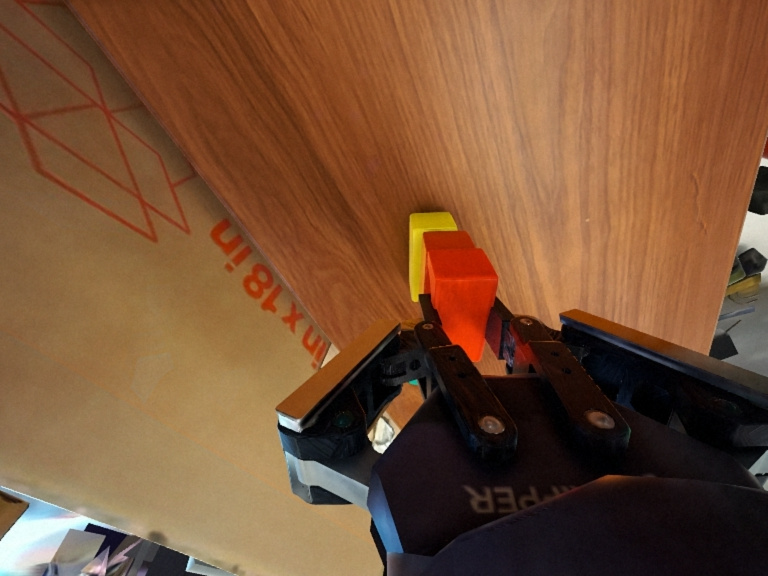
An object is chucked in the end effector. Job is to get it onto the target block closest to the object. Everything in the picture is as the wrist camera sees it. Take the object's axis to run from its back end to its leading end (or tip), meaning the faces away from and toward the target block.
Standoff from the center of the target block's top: 4 mm
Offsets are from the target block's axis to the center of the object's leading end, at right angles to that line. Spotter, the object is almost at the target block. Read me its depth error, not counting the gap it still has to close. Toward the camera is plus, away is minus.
+3 mm
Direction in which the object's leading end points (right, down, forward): [0.00, -0.59, 0.81]
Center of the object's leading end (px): x=450, y=292
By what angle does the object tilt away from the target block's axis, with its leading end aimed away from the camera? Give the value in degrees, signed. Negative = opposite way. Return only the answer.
-1
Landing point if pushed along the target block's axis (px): x=449, y=288
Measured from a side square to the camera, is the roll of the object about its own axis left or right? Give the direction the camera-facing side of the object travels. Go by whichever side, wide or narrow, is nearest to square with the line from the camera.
Right
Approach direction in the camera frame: [0.01, -0.58, 0.82]
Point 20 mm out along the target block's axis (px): x=452, y=314
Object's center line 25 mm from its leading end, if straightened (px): x=458, y=319
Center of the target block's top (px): x=446, y=293
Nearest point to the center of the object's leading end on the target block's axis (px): x=447, y=297
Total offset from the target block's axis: 4 mm
